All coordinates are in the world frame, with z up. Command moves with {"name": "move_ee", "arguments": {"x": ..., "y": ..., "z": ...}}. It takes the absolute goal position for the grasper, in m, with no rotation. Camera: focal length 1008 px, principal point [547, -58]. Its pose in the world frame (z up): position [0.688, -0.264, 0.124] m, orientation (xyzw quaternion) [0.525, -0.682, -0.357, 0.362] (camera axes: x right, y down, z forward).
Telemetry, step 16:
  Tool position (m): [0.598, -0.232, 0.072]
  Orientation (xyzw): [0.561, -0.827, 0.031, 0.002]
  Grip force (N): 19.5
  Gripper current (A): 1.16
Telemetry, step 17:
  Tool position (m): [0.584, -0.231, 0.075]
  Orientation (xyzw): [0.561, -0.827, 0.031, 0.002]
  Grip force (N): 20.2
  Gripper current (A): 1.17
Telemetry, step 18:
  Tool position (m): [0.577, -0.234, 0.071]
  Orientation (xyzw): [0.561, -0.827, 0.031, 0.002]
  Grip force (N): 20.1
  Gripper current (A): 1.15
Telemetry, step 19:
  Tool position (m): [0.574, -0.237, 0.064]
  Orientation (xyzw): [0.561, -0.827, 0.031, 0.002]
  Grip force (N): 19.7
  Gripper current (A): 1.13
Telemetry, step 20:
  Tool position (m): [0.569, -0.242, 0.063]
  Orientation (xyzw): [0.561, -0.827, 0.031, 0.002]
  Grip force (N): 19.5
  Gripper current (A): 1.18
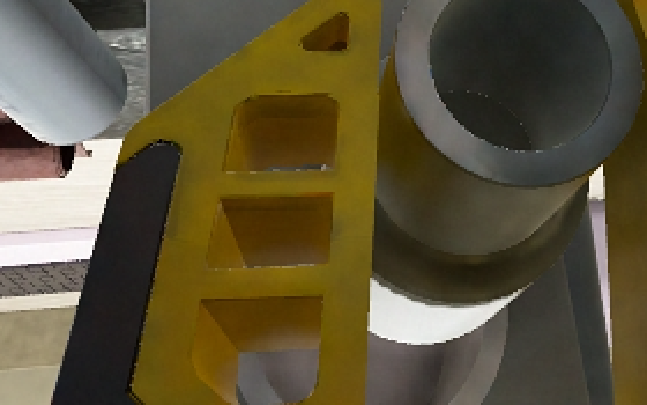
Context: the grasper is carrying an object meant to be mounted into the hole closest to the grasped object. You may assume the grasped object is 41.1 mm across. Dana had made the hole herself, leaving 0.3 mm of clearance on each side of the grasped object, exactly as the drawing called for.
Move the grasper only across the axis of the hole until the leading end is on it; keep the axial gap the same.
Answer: {"name": "move_ee", "arguments": {"x": 0.574, "y": -0.234, "z": 0.077}}

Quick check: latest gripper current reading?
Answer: 1.18 A
